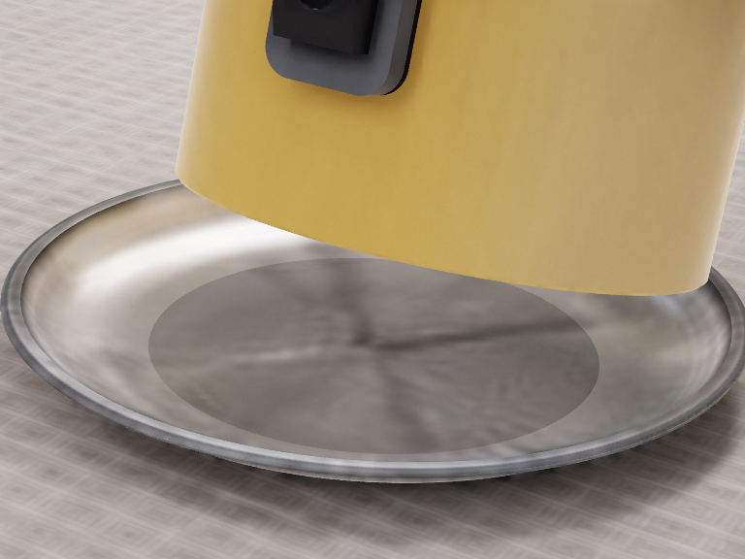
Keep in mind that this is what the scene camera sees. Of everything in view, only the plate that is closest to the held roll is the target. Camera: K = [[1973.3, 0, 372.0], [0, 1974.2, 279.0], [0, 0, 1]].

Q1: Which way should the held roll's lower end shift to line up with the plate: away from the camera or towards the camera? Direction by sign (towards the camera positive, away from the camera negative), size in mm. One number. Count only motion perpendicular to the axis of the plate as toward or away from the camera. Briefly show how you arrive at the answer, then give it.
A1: Bottom at (440, 221), plate at (377, 290)
Gap along the axis ≈ 17.5 mm
Pushed straight in, it lands at (434, 309)
Its miss has a component of 15.8 px towards the camera
Scale that way ≈ 2.19 px/mm
Offset = 15.8 / 2.19 = 7.2 mm
Answer: -7.2

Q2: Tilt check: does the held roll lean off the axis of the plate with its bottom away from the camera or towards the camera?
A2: towards

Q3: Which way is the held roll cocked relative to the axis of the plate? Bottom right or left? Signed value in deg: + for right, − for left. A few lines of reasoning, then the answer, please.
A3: Bottom at (440, 221)
30 mm back along its center line: (474, 58)
If it were straight, that would be at (451, 62)
The difference has a component of 23.5 px right
At about 5.68 px/mm, that's 23.5 / 5.68 = 4.1 mm
Its rear end leans asin(4.1 / 30) = 8° that way, so its bottom points left
Answer: -8

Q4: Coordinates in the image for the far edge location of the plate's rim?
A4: (388, 169)

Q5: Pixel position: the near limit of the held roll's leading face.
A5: (451, 273)

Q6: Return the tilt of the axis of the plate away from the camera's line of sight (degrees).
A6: 66

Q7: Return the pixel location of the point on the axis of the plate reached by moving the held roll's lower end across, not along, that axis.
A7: (382, 203)
